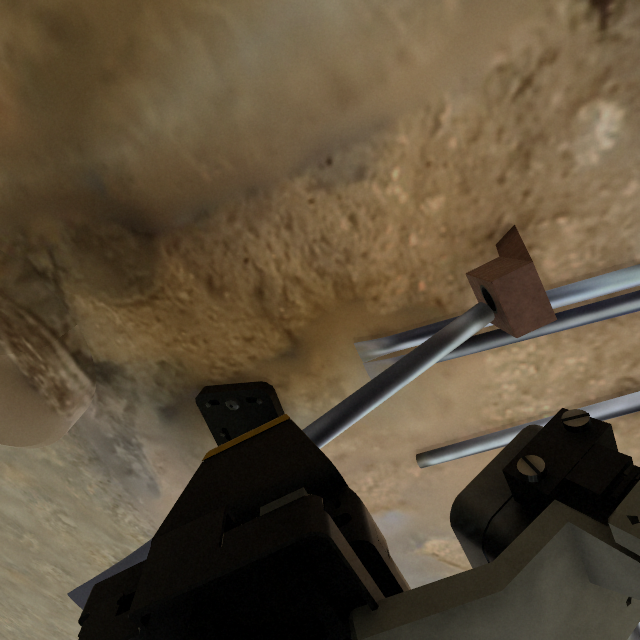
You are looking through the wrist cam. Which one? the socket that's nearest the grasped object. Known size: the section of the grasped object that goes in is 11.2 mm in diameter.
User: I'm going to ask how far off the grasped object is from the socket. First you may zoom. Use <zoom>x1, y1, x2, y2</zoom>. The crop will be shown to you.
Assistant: <zoom>400, 270, 510, 380</zoom>
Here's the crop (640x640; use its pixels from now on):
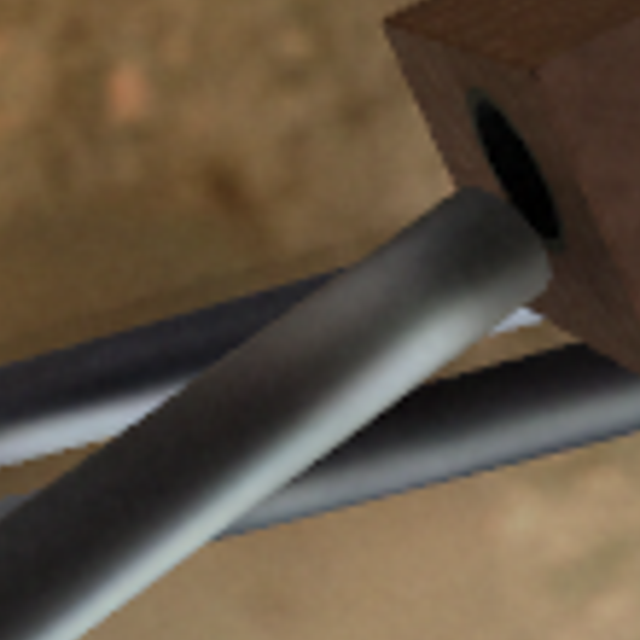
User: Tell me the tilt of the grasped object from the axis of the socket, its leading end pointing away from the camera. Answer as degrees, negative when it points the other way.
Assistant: 19
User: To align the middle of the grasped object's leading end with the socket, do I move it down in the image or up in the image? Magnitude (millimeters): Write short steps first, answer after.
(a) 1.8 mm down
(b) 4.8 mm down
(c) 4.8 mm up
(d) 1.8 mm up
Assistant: Leading end at (497, 241), socket at (515, 170)
Gap along the axis ≈ 4.2 mm
Pushed straight in, it lands at (543, 219)
Its miss has a component of 56.9 px down in the image
Scale that way ≈ 11.79 px/mm
Offset = 56.9 / 11.79 = 4.8 mm
Final answer: c
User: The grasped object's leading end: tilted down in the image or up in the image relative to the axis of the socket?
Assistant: up
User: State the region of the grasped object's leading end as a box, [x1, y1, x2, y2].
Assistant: [447, 186, 550, 296]
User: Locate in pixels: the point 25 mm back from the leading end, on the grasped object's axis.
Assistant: (280, 401)
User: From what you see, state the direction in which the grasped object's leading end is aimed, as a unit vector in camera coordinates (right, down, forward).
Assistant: [0.81, -0.54, 0.22]
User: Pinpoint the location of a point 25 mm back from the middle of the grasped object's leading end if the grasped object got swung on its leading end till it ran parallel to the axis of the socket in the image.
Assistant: (228, 370)
